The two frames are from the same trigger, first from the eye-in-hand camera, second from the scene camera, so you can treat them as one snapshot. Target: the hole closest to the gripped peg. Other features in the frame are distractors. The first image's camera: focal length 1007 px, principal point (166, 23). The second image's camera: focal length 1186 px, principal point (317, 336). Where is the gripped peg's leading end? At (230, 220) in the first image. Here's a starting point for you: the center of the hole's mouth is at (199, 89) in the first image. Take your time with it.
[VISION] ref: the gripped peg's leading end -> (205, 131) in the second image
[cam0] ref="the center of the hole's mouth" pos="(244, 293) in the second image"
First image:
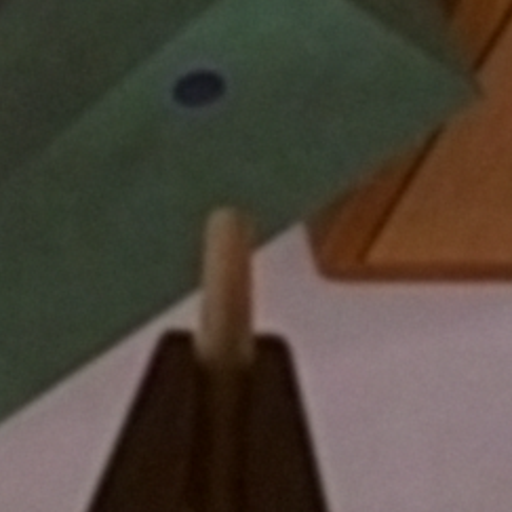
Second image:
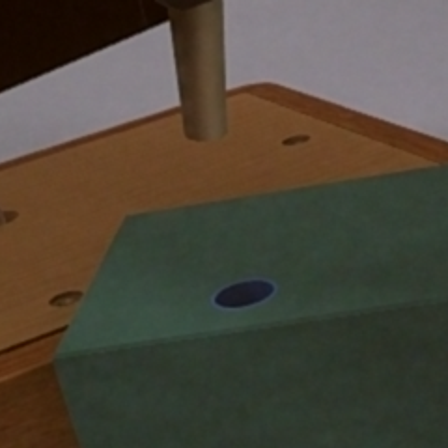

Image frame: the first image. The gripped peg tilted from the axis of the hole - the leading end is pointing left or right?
Right
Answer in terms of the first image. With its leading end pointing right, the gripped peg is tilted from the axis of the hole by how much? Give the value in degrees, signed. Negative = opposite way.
+12.4
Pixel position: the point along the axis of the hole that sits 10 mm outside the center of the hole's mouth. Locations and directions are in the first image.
(212, 148)
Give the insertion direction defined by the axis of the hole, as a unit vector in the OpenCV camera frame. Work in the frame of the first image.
[-0.14, -0.69, 0.71]
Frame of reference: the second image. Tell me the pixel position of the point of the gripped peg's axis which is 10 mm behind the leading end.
(199, 49)
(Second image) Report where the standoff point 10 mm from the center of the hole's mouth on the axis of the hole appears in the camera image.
(226, 219)
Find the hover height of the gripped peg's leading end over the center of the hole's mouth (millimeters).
20.9 mm
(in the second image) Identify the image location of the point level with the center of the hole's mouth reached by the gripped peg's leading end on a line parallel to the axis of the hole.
(243, 292)
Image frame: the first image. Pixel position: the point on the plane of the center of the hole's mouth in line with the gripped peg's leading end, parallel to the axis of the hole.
(201, 89)
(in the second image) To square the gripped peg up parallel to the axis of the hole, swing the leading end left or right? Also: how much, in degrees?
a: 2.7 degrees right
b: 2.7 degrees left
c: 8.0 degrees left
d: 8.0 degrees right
d
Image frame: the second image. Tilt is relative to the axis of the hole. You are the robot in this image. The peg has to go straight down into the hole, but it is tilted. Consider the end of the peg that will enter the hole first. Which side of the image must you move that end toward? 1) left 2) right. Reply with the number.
2
